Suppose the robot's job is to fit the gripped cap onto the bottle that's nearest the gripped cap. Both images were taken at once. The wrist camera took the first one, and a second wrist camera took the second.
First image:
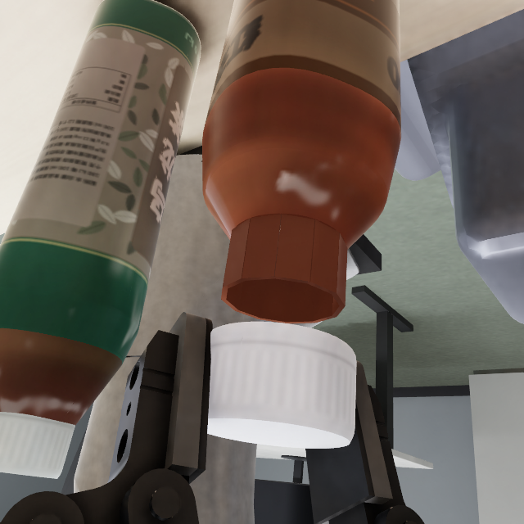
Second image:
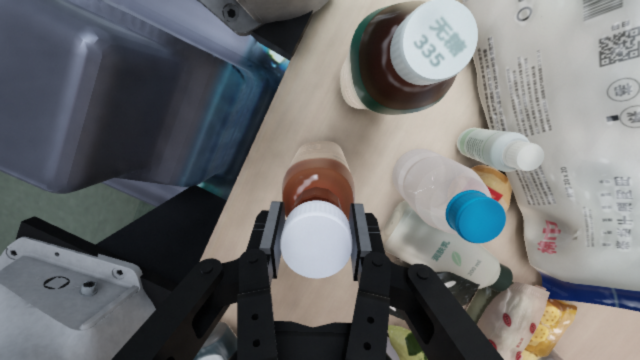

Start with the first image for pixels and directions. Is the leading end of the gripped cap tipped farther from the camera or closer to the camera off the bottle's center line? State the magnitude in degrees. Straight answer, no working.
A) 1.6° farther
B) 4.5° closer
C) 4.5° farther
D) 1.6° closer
A

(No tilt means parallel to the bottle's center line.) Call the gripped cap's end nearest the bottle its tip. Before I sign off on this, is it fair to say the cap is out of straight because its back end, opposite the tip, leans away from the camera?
No

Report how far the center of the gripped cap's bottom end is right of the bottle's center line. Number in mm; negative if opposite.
0.3

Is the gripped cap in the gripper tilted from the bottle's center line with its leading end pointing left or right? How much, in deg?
left, 0.2°

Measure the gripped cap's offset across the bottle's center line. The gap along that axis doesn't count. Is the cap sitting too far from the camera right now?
No

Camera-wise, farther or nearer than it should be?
Nearer
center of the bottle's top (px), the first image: (281, 302)
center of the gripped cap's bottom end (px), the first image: (278, 348)
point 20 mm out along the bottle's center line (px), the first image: (273, 377)
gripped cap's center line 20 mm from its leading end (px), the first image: (269, 431)
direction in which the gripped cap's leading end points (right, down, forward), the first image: [0.11, -0.88, 0.46]
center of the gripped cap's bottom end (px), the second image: (316, 230)
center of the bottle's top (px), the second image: (316, 219)
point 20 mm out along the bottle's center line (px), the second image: (315, 232)
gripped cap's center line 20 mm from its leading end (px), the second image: (316, 247)
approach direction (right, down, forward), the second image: [0.02, -0.25, 0.97]
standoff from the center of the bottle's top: 13.0 mm
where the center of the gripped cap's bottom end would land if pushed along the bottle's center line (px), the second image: (317, 221)
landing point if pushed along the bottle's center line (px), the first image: (283, 300)
